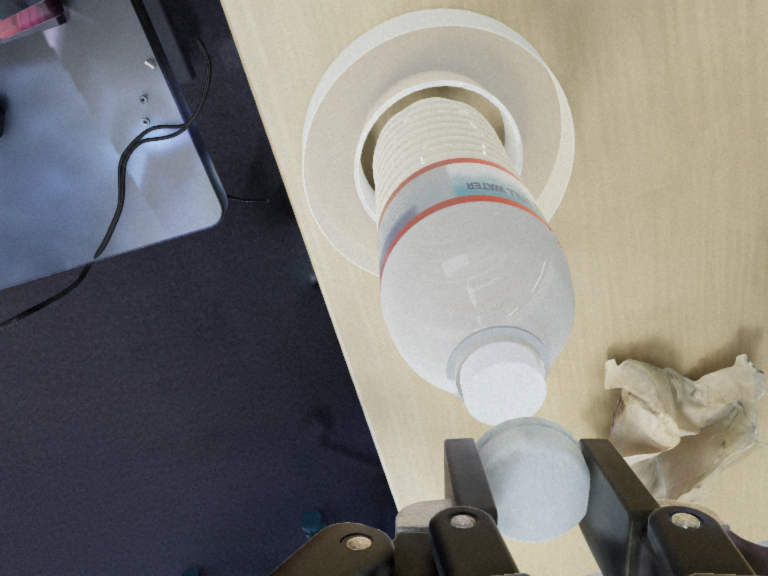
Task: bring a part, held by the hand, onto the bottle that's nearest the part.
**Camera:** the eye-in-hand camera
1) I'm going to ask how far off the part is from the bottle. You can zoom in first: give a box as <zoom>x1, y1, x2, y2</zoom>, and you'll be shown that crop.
<zoom>350, 300, 610, 560</zoom>
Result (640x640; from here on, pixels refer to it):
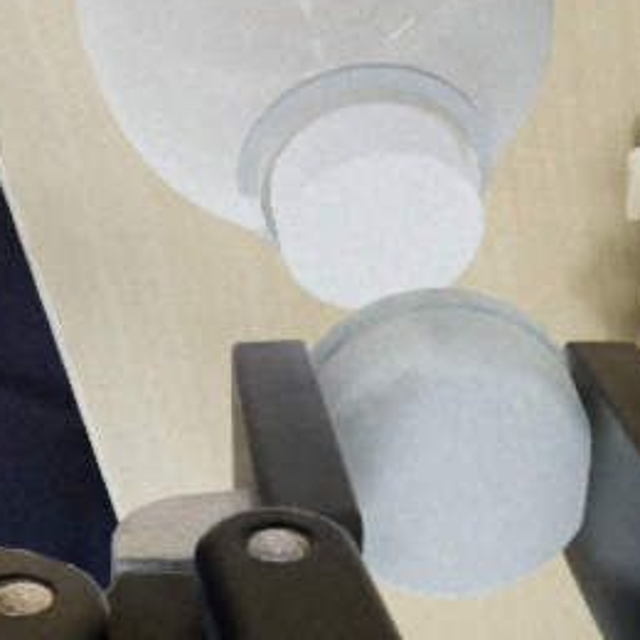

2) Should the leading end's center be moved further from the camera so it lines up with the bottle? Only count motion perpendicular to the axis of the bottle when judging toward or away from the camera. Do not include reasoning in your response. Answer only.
No

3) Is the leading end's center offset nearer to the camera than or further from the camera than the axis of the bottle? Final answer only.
Further

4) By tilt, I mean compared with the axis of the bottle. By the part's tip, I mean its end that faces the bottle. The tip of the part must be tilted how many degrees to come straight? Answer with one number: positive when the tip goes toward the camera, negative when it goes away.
+12°

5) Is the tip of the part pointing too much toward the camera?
No
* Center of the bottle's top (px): (382, 234)
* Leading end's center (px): (432, 411)
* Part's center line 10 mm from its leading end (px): (451, 474)
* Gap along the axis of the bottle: 22.6 mm
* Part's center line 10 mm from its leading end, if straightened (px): (455, 490)
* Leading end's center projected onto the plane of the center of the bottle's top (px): (388, 261)
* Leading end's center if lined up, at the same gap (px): (426, 384)
